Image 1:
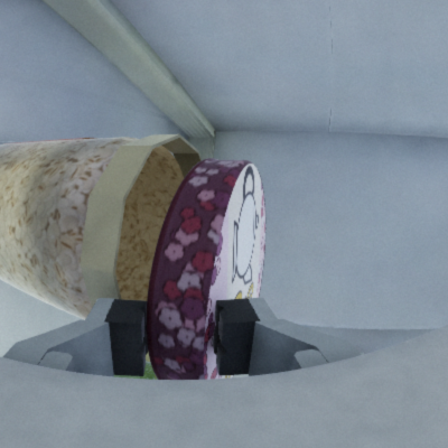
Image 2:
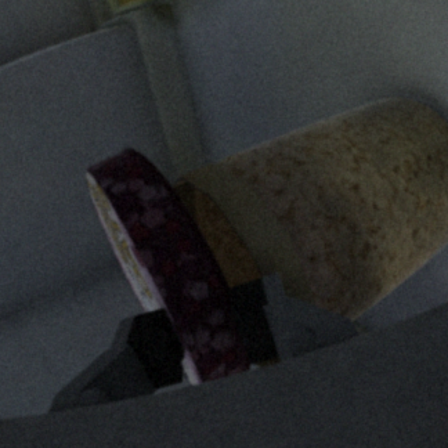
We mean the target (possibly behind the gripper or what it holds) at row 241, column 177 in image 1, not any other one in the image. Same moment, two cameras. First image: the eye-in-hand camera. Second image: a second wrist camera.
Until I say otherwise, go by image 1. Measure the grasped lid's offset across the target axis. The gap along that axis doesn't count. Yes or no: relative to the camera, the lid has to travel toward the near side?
Yes
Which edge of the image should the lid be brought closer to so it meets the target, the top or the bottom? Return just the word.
top
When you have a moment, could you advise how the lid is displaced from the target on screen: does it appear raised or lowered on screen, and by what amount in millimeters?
Lowered, 14 mm
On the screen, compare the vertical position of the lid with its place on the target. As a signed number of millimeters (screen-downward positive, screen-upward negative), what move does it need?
-14 mm
